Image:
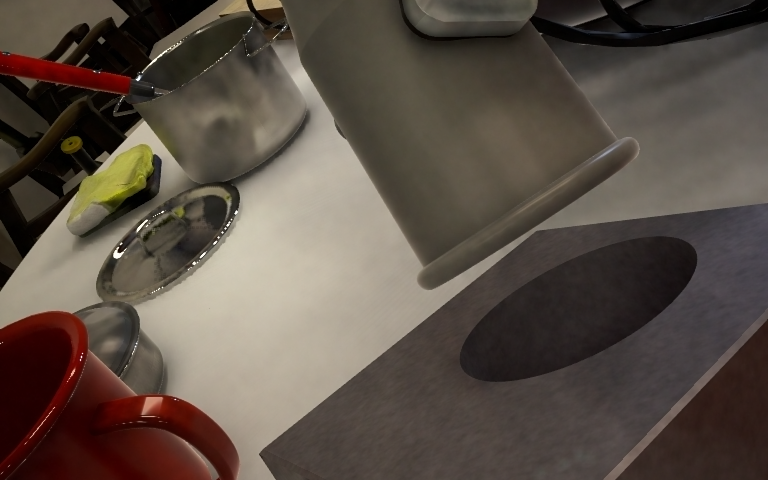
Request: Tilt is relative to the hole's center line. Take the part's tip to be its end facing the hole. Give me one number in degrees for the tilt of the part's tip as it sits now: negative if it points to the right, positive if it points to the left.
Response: -5°
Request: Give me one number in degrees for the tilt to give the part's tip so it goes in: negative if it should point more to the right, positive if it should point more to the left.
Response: +5°
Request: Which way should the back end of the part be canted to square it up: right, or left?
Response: It should be canted right.
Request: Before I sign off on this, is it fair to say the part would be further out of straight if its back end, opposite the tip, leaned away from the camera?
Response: Yes
